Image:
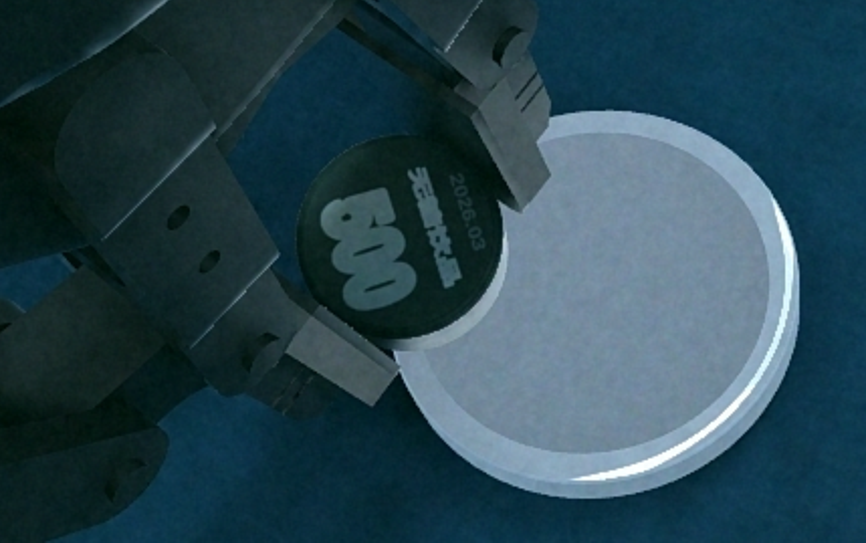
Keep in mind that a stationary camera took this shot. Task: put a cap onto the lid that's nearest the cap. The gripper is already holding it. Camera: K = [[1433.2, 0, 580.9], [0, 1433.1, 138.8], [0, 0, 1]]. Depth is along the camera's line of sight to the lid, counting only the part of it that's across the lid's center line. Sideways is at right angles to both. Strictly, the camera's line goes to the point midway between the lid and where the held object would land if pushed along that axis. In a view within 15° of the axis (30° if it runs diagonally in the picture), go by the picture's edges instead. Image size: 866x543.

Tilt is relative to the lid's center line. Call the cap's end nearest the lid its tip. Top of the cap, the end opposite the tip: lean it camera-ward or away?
Away
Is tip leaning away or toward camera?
away
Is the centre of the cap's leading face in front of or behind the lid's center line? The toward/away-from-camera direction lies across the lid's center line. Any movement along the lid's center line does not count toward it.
Behind
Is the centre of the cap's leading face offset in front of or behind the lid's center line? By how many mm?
Behind, 11.8 mm
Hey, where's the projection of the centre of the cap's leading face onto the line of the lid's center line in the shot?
(584, 262)
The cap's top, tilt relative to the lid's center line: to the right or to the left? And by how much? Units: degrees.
Right, 1°
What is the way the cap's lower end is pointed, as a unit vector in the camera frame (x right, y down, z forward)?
[-0.01, 0.26, 0.97]
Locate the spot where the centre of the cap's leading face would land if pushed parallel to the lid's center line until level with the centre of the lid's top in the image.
(420, 272)
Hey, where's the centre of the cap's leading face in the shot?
(410, 254)
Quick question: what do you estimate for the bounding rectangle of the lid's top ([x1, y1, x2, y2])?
[386, 109, 798, 482]
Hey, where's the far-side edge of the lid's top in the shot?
(521, 123)
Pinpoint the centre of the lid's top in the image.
(589, 281)
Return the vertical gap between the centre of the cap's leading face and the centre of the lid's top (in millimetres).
5.9 mm
